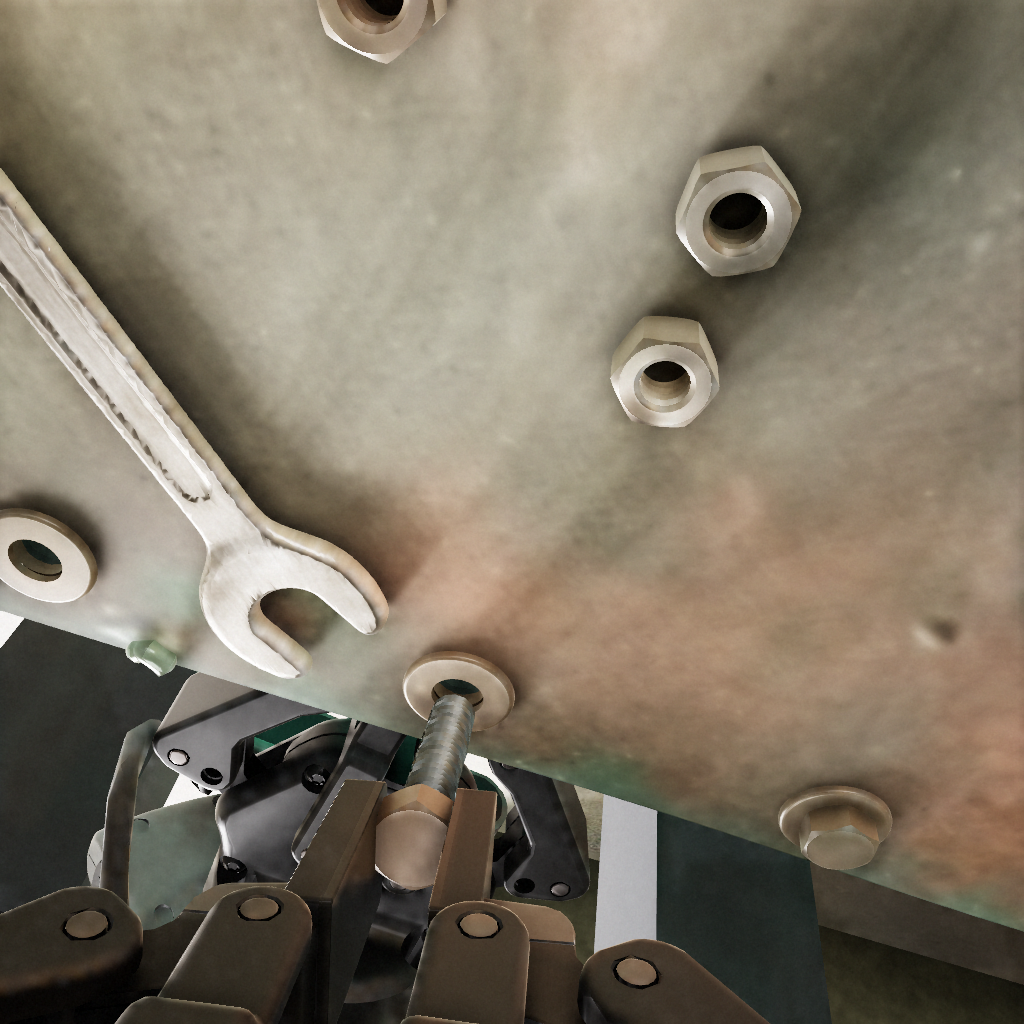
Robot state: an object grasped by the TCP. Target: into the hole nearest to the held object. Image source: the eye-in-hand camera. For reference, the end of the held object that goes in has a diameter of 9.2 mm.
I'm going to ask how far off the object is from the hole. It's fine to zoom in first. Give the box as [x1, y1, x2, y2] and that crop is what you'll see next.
[280, 610, 580, 910]
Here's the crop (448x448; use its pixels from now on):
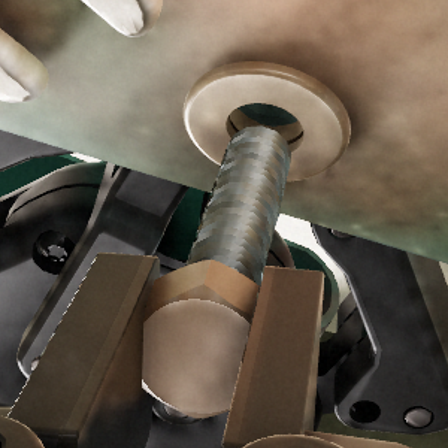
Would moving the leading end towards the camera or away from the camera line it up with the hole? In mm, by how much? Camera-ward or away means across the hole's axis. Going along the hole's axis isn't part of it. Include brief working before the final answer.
Leading end at [259, 153], hole at [265, 129]
Gap along the axis ≈ 5.1 mm
Pushed straight in, it lands at [265, 126]
Its miss has a component of 3.2 px towards the camera
Scale that way ≈ 4.74 px/mm
Offset = 3.2 / 4.74 = 0.7 mm
Final answer: 0.7 mm away
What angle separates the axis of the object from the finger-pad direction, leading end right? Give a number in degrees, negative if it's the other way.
+1
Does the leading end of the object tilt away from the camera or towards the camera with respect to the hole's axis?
away
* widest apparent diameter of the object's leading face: 66 px
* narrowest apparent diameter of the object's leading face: 59 px
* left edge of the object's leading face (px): [226, 145]
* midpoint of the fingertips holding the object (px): [207, 346]
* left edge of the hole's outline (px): [226, 120]
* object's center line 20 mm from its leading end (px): [237, 228]
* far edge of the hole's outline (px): [259, 154]
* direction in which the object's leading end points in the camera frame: [0.08, -0.26, 0.96]
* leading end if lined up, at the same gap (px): [258, 156]
